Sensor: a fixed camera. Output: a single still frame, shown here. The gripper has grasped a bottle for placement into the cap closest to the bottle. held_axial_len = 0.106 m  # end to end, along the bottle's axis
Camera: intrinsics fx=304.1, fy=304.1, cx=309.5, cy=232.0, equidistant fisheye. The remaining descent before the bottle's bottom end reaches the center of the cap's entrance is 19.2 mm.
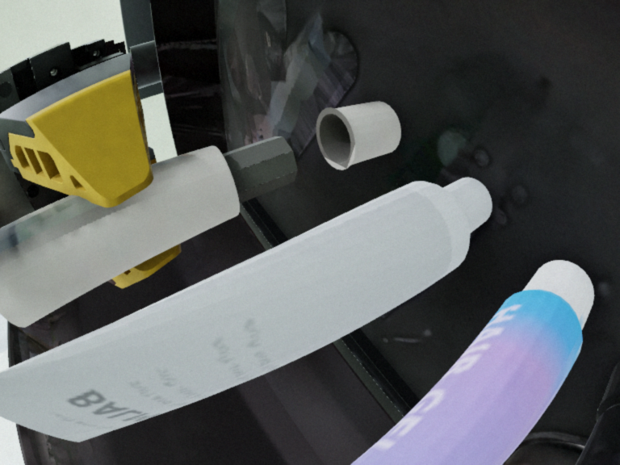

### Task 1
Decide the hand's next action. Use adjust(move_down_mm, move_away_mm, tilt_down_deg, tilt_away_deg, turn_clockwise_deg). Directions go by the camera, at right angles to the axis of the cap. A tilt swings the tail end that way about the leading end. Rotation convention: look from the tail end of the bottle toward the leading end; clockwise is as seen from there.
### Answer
adjust(-1.7, -4.5, -1, -1, 0)
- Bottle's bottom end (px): (284, 158)
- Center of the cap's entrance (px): (334, 138)
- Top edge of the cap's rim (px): (327, 114)
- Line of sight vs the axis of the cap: 56 degrees
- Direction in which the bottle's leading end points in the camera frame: [0.83, -0.39, 0.39]
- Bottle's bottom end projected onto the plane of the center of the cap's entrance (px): (329, 145)
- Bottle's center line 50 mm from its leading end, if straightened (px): (143, 210)
